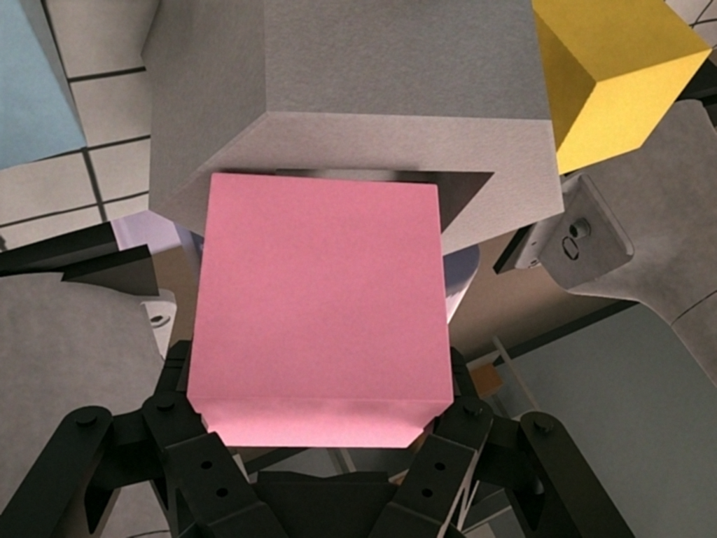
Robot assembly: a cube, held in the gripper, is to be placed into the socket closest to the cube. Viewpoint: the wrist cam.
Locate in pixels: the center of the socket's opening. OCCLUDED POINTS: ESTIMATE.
[368, 212]
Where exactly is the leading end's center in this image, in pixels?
[320, 232]
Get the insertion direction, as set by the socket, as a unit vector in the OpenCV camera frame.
[-0.06, -0.96, 0.28]
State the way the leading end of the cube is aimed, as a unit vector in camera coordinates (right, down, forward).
[-0.01, -0.90, 0.43]
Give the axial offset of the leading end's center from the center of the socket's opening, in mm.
10.1 mm
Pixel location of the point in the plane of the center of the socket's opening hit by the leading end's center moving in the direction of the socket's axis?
[319, 206]
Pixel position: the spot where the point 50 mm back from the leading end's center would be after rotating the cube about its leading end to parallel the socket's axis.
[327, 371]
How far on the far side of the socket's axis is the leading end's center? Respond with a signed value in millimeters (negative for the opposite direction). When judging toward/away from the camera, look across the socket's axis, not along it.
-8.4
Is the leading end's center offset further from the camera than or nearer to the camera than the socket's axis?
nearer
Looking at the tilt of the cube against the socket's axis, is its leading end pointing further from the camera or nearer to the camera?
further
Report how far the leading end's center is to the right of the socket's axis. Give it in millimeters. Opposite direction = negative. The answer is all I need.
-18.2
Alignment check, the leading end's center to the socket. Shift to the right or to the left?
right
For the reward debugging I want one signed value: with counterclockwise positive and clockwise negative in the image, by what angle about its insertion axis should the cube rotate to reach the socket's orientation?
-3°
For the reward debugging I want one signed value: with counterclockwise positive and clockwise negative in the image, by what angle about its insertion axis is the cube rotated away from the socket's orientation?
3°
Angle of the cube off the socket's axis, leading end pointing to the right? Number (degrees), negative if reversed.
3
